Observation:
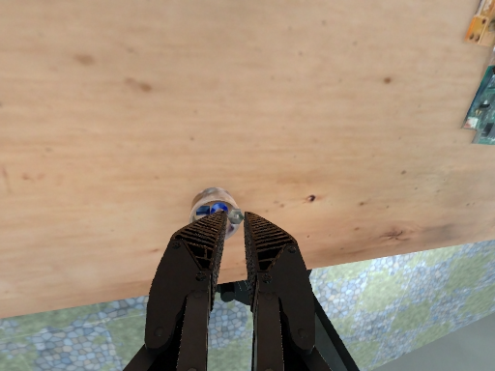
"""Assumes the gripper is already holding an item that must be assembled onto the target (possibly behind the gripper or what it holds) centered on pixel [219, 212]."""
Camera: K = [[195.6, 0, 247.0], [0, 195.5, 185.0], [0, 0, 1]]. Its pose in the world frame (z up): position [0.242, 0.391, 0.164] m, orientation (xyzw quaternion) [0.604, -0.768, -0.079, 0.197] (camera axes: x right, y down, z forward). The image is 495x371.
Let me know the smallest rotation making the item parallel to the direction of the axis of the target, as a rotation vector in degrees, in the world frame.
[9, -5, 0]

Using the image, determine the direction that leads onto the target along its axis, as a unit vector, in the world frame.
[0.00, 0.00, -1.00]
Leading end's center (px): x=235, y=214
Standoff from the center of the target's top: 20.4 mm

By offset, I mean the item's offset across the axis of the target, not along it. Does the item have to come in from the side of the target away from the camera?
No

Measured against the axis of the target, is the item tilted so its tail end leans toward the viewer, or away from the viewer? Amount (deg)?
Unclear from this view: probably between 32° toward and 2° away. I'd look again from closer, or from another side.

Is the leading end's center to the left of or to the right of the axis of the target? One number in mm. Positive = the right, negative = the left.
12.9

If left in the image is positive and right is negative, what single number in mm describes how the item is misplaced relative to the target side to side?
-12.9 mm

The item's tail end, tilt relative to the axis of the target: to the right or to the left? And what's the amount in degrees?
Unclear from this view: probably between 28° left and 6° right. I'd look again from closer, or from another side.
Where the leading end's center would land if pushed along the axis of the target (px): x=232, y=203
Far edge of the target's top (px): x=221, y=219
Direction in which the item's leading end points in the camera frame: [-0.04, -0.31, 0.95]

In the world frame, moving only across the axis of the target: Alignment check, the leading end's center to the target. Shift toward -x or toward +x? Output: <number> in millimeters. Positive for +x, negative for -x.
-4.9
